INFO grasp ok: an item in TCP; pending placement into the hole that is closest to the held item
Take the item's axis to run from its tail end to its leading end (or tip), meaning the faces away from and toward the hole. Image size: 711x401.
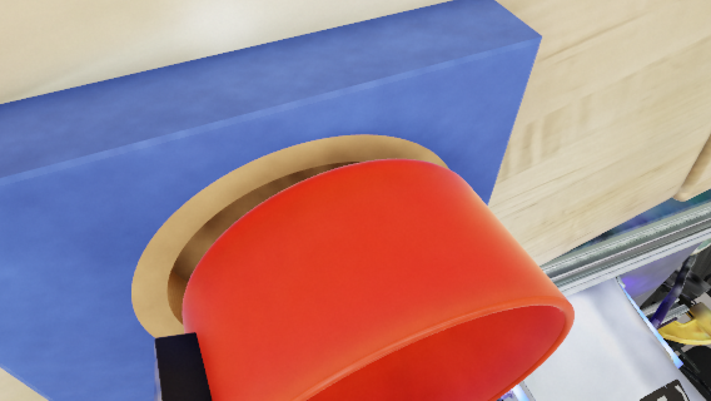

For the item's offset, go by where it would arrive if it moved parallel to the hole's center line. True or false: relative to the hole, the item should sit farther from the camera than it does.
True

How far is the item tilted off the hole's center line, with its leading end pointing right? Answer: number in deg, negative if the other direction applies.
0

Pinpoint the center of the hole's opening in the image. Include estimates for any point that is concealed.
(311, 264)

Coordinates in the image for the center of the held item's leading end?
(337, 265)

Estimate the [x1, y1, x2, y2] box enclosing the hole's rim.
[167, 162, 432, 341]

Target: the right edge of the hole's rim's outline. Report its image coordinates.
(432, 209)

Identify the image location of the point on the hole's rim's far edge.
(337, 318)

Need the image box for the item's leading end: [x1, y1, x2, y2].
[184, 153, 467, 347]

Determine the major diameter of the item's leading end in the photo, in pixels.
305 px

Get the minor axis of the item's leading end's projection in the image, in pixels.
156 px

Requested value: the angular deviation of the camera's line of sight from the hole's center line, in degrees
58°

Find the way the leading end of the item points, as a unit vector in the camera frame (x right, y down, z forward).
[-0.38, -0.68, 0.63]

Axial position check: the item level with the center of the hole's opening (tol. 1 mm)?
no

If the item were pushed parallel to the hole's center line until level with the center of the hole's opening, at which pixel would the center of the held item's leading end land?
(322, 232)
